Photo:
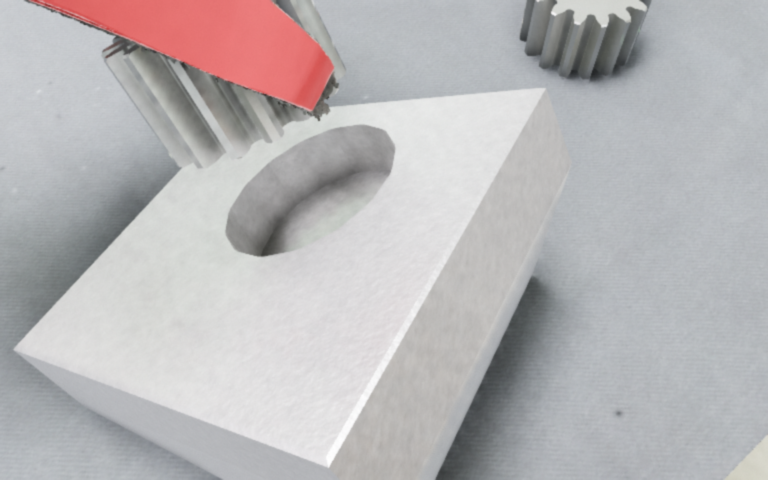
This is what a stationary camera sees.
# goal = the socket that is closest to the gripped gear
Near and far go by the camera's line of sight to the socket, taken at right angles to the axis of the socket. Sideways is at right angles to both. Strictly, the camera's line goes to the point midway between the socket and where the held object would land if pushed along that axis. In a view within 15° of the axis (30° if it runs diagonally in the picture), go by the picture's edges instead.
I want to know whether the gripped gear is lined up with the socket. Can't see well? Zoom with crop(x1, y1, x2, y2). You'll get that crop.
crop(100, 0, 530, 430)
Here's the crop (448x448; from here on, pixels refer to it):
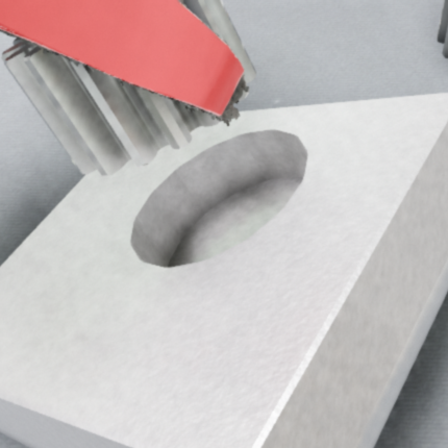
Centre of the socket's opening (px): (216, 193)
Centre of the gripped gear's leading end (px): (165, 116)
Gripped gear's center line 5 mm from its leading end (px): (153, 95)
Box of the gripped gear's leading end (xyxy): [75, 62, 257, 177]
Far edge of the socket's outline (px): (192, 157)
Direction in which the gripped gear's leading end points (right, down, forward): [0.40, 0.75, 0.53]
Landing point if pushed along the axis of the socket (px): (217, 193)

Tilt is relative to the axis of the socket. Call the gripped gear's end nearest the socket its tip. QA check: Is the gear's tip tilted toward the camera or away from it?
The tip is tilted 3.3° toward the camera.

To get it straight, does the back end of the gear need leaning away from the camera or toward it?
Toward the camera

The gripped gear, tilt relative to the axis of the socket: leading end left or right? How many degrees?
3.1° left

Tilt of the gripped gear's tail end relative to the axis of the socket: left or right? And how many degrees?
3.1° right
